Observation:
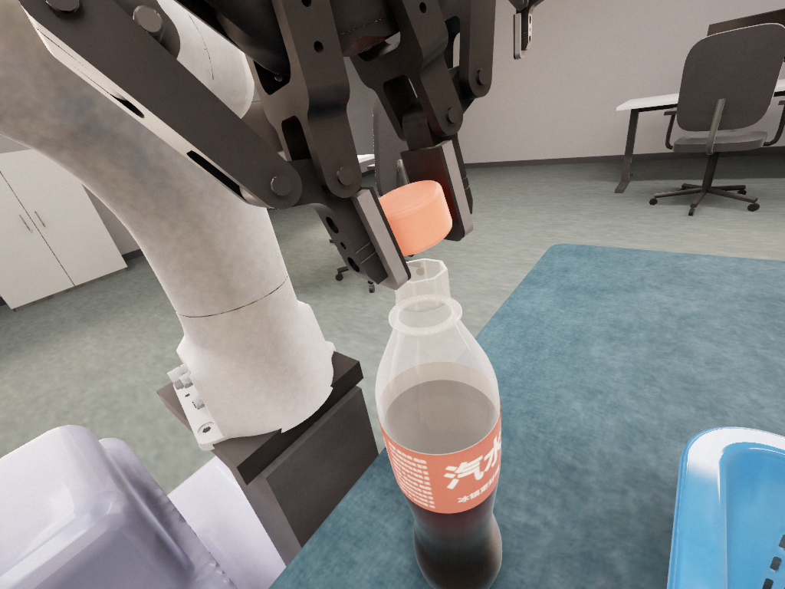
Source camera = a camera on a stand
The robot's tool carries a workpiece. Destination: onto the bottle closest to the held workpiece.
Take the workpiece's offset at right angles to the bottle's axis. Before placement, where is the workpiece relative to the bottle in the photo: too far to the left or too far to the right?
It's too far to the right.

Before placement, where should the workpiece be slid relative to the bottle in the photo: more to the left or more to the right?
It should be slid more to the left.

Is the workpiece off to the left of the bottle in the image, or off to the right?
It's off to the right.

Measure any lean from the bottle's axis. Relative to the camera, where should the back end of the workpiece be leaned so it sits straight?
Away from the camera

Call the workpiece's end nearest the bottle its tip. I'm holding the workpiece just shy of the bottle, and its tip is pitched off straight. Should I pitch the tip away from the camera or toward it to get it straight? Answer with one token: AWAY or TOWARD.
TOWARD

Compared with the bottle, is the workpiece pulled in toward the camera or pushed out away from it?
Pulled in

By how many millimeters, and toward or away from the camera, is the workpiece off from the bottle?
3.7 mm toward the camera.

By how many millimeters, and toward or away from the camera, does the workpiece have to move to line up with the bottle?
3.7 mm away from the camera.

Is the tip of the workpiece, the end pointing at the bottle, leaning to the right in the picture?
Yes

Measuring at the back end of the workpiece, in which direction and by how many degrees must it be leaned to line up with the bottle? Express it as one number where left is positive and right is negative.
-13°
